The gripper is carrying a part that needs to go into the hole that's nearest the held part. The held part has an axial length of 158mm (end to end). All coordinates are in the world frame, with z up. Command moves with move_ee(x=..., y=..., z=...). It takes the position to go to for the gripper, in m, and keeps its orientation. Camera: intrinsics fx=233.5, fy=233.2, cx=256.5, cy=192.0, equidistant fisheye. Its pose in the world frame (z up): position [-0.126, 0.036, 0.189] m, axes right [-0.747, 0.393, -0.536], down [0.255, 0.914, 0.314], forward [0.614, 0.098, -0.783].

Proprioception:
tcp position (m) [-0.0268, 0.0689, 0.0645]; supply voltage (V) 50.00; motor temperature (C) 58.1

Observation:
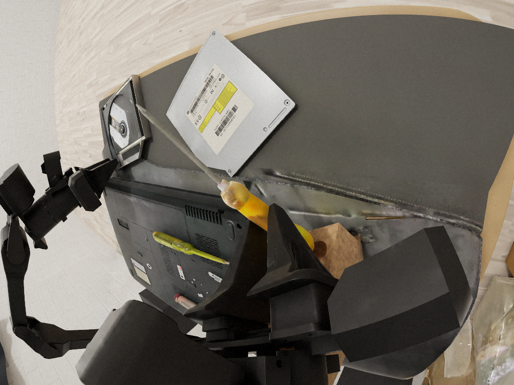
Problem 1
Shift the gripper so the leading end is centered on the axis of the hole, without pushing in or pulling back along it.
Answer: move_ee(x=-0.0320, y=0.0701, z=0.0687)
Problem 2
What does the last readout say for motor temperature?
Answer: 58.1 C
